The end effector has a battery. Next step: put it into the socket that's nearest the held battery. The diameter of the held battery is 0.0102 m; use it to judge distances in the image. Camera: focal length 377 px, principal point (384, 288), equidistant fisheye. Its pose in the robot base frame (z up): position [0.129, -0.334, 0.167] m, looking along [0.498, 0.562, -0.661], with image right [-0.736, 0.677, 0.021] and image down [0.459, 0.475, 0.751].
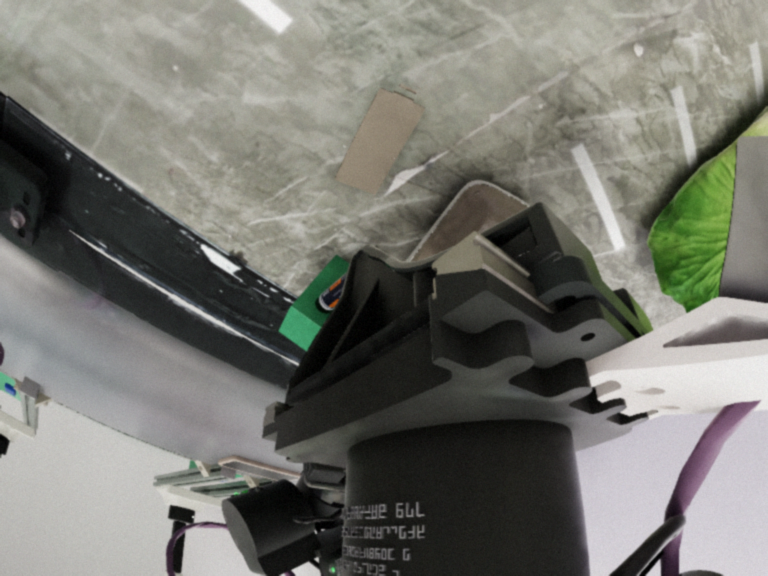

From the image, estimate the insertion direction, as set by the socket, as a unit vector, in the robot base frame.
[0.94, 0.34, 0.00]
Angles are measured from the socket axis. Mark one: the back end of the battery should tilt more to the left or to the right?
left
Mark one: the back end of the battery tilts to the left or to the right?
right
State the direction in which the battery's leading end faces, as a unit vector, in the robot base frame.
[0.98, 0.16, -0.12]
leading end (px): (326, 301)
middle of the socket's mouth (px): (324, 305)
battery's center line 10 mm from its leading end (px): (336, 293)
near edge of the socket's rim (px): (320, 311)
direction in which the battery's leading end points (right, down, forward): [-0.61, 0.43, 0.66]
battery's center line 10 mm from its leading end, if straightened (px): (333, 290)
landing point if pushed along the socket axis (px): (325, 304)
